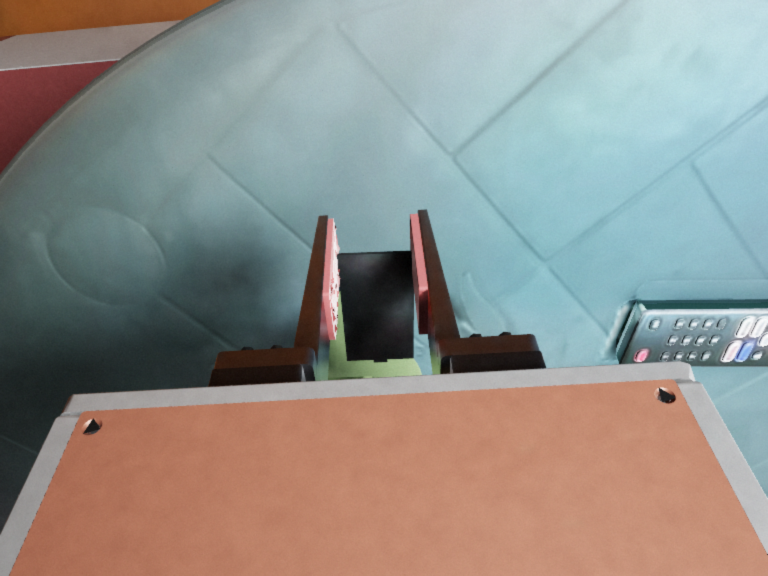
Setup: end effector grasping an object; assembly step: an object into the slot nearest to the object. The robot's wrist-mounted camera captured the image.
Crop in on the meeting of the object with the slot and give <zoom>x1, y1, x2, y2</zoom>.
<zoom>250, 120, 580, 450</zoom>
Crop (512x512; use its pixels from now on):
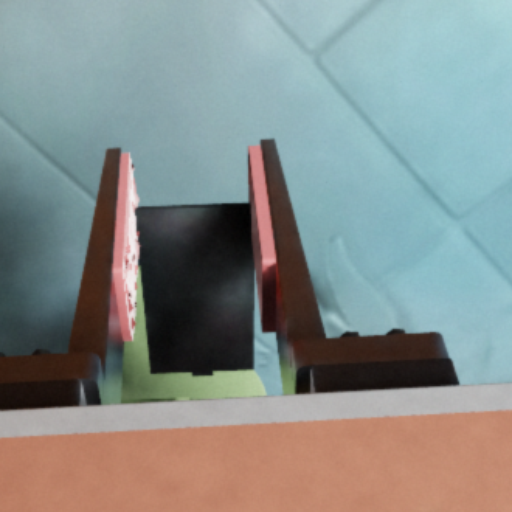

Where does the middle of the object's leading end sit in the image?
(202, 374)

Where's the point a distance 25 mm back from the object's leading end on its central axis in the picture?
(199, 305)

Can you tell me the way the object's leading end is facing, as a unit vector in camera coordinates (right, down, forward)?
[0.03, 0.79, 0.61]

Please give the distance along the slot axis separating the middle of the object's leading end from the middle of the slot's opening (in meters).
0.030

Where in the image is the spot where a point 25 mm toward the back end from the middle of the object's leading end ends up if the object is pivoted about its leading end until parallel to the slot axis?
(199, 302)

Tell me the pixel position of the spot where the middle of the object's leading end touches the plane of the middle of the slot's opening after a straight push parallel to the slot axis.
(206, 449)

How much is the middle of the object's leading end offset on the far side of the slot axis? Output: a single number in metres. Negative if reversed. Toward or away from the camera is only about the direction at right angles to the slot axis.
-0.021

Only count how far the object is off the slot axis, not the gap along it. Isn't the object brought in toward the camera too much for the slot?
Yes

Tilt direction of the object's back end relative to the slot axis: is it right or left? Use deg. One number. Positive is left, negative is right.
0

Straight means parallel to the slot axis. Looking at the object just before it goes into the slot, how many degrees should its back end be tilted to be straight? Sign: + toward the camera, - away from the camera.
-3°

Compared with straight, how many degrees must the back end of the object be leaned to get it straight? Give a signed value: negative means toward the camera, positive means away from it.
+3°
